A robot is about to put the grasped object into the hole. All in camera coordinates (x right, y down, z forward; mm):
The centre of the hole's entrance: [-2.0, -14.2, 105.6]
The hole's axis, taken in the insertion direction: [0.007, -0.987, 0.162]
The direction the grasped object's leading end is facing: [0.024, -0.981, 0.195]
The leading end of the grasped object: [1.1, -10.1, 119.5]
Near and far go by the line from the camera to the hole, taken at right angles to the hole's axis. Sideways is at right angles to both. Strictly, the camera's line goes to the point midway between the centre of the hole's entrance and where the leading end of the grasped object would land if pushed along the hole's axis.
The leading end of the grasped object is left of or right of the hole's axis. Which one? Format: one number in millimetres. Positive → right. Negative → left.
+3.1
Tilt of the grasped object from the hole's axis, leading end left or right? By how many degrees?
right, 0.9°
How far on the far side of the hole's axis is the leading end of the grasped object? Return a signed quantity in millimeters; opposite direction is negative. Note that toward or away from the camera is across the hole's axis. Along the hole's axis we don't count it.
+14.3
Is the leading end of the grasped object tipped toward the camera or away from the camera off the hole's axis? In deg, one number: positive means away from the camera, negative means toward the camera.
+1.9
